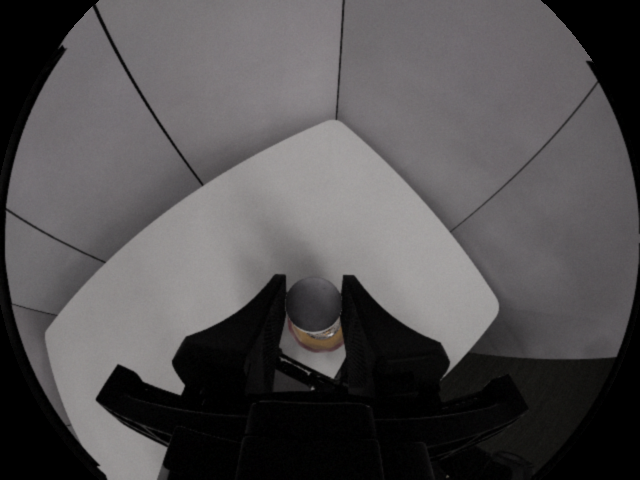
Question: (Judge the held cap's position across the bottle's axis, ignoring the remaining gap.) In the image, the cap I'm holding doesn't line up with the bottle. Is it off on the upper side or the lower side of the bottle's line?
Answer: upper
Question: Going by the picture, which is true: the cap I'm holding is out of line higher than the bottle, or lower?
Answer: higher
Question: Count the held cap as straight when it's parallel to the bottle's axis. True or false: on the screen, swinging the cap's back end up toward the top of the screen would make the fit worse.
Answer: True
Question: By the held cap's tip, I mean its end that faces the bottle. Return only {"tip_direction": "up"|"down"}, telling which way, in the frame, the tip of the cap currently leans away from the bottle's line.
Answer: {"tip_direction": "down"}
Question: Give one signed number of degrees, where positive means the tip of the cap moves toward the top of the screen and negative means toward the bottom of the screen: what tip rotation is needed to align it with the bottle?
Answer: 8
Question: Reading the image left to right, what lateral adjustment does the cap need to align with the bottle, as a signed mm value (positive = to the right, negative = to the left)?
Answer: +4.4 mm
